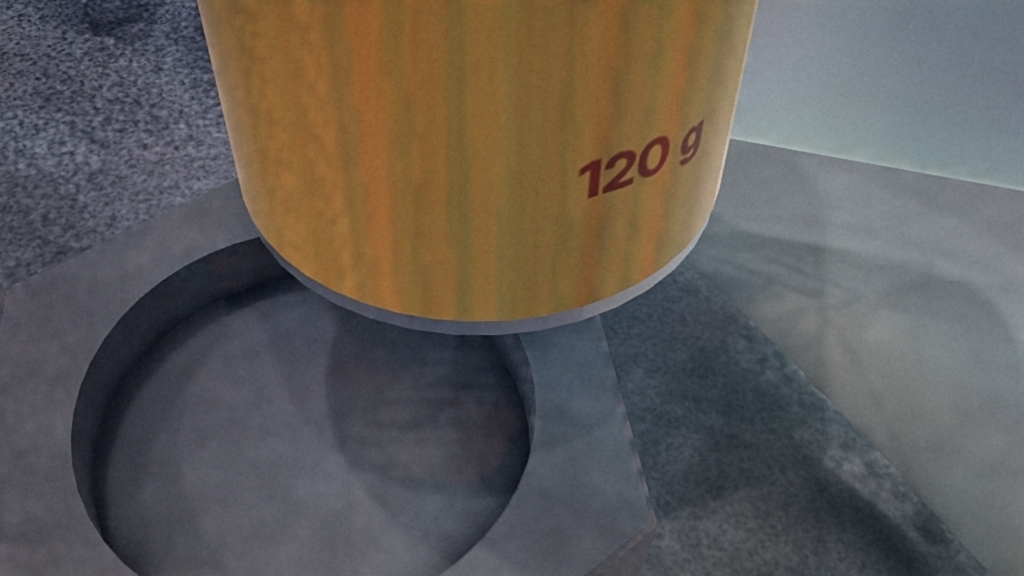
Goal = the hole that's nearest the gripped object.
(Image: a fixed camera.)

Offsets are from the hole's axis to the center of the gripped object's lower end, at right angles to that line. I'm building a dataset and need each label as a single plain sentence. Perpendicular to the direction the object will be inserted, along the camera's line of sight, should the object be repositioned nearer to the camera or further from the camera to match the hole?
It should be repositioned nearer to the camera.
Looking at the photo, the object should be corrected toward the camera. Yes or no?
Yes
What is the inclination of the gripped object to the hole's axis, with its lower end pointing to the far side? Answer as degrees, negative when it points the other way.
-5
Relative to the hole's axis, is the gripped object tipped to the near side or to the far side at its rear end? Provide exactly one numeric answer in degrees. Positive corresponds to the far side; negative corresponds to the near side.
5
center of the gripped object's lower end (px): (481, 159)
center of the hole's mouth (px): (309, 398)
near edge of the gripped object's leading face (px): (506, 334)
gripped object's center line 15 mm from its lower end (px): (480, 68)
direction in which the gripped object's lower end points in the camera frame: [-0.01, 0.69, 0.72]
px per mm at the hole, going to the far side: 5.8
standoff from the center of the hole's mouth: 0.029 m
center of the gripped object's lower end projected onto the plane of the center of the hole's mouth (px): (475, 287)
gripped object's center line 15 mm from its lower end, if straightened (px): (485, 75)
